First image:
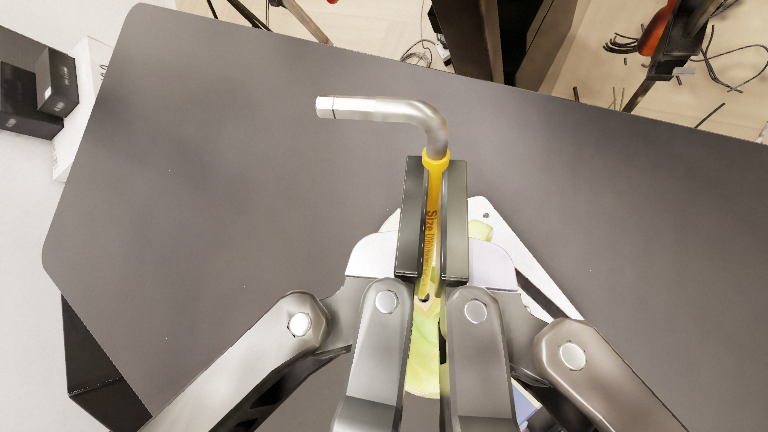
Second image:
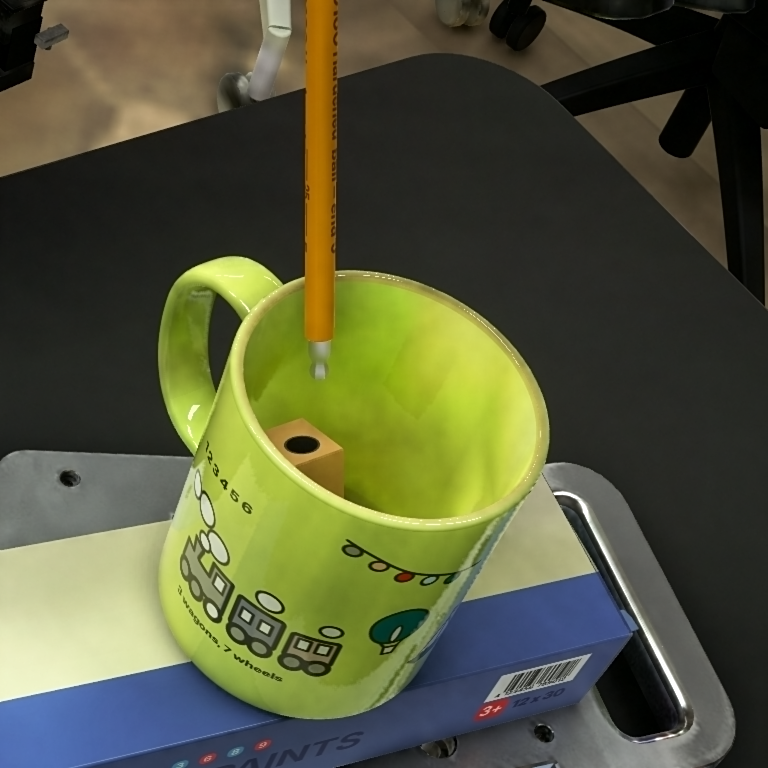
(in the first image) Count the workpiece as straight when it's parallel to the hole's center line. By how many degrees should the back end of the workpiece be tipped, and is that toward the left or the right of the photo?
6°, toward the left.

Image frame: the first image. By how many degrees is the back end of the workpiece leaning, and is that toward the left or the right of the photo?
6°, toward the right.

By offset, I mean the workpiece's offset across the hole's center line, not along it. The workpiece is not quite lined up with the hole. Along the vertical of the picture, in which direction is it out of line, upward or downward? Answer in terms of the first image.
Downward
